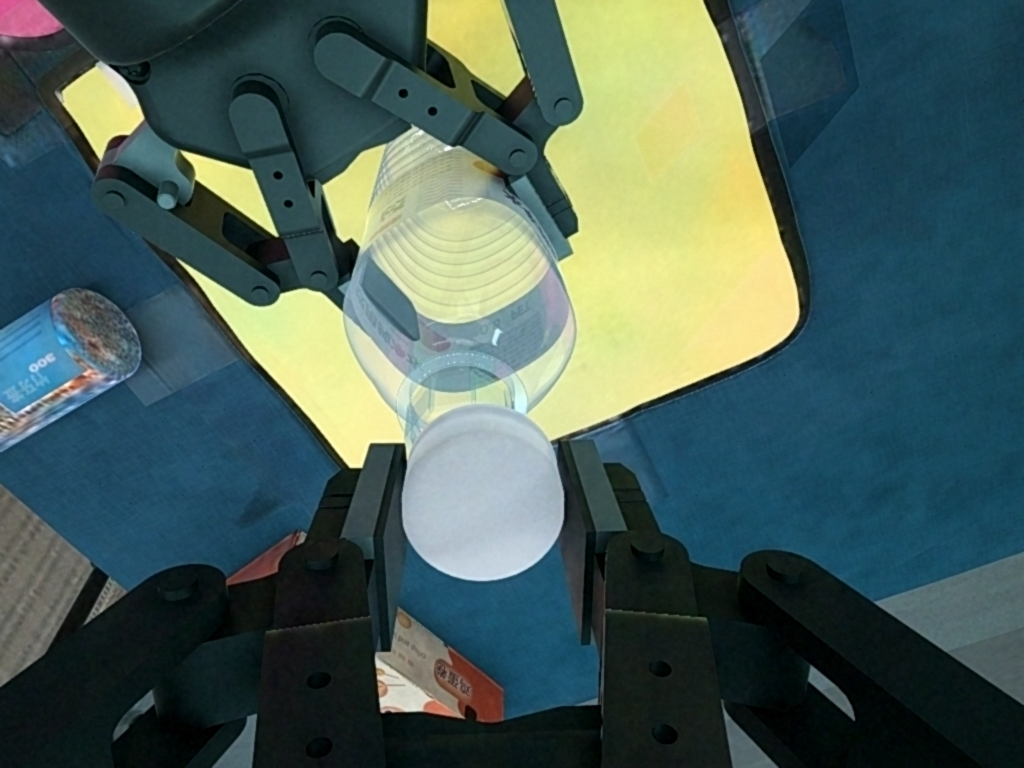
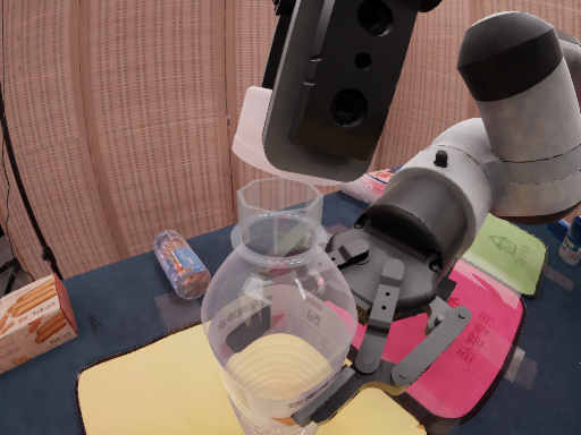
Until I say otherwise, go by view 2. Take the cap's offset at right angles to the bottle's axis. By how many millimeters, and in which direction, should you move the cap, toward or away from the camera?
3.7 mm away from the camera

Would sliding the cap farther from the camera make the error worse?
No

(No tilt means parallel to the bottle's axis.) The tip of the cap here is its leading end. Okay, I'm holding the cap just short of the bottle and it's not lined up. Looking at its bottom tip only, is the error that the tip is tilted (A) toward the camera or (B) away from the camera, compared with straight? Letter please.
A

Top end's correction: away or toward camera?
toward

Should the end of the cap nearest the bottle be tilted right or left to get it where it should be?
right

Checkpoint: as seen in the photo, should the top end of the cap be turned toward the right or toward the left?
left

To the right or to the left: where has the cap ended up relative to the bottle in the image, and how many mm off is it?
To the right, 2.6 mm

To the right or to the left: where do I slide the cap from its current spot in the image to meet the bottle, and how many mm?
To the left, 2.6 mm
